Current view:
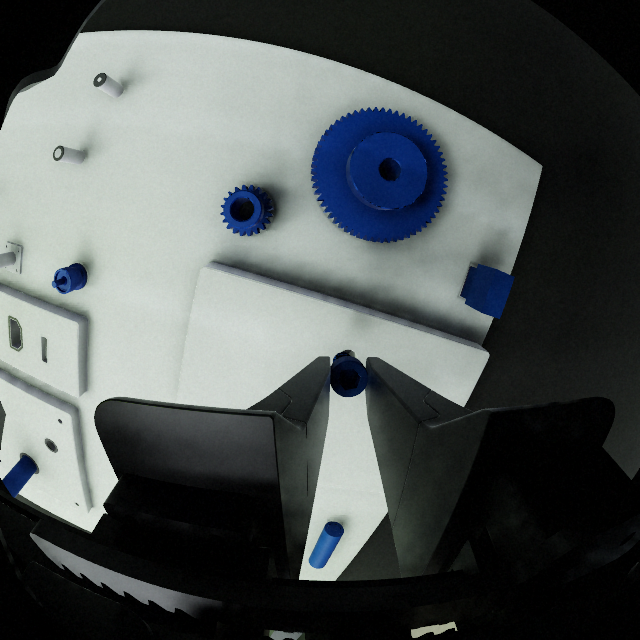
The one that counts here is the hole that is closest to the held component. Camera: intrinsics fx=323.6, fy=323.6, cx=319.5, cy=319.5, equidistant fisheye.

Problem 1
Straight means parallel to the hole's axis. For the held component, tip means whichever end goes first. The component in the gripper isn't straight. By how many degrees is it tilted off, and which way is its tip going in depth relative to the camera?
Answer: 13°, tip away from the camera
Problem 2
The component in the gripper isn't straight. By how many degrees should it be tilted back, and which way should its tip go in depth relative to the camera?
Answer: 13°, tip toward the camera
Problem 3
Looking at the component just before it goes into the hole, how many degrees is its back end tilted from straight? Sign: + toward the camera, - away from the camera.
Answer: +13°
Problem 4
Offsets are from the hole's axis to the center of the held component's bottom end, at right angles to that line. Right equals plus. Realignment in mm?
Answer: 3 mm
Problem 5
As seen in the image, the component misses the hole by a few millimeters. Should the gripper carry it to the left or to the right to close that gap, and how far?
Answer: To the right, 3 mm
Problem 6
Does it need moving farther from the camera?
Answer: Yes.
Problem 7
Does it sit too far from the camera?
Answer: No.
